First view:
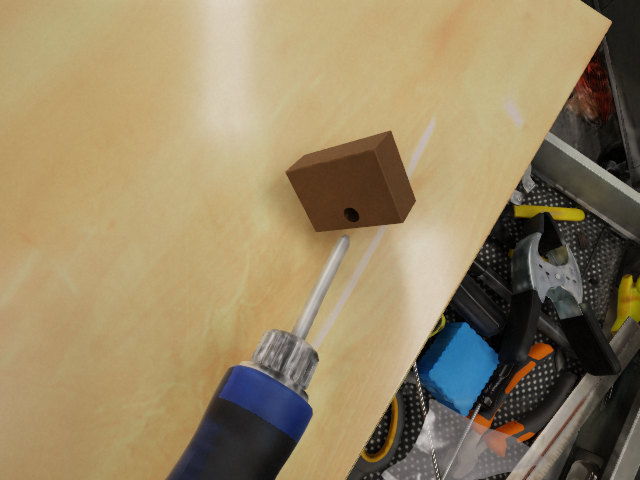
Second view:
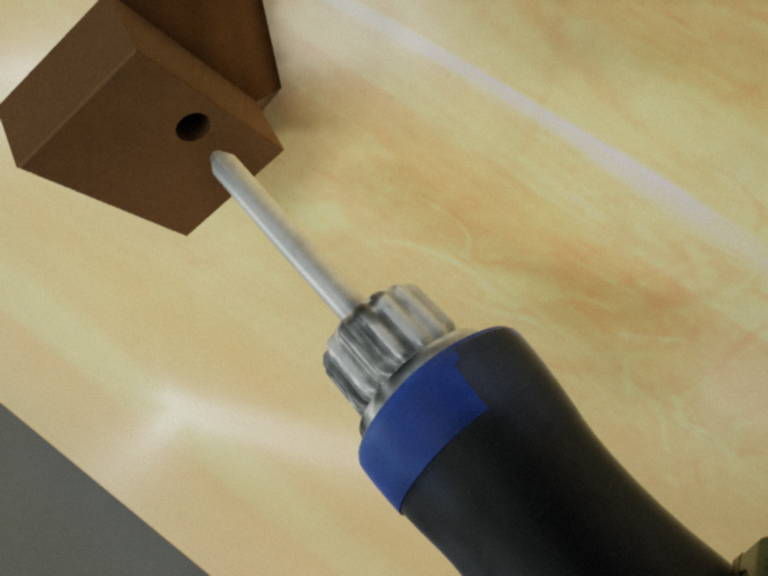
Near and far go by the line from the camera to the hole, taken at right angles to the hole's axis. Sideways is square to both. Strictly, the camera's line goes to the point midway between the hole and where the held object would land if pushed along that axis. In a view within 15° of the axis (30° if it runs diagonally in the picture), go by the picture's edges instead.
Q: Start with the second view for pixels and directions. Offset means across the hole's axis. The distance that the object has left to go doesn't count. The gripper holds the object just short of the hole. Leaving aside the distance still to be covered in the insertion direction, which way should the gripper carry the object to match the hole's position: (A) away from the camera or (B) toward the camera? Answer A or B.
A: A
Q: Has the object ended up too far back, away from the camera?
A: No
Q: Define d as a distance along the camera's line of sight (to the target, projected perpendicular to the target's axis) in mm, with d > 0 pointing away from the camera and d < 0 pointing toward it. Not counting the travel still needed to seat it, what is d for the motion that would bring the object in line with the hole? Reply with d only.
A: 4.2
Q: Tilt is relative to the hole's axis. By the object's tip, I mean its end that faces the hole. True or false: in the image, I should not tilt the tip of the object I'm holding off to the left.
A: True
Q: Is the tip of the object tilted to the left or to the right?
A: The tip is tilted to the left.
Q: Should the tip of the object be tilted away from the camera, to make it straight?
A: No
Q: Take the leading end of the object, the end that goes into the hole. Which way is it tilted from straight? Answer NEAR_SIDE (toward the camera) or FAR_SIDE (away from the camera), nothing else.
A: FAR_SIDE
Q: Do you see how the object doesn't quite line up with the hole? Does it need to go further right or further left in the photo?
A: It needs to go further left.
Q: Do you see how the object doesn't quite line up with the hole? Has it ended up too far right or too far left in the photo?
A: It's ended up too far right.
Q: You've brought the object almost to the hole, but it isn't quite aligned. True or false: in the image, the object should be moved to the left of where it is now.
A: True
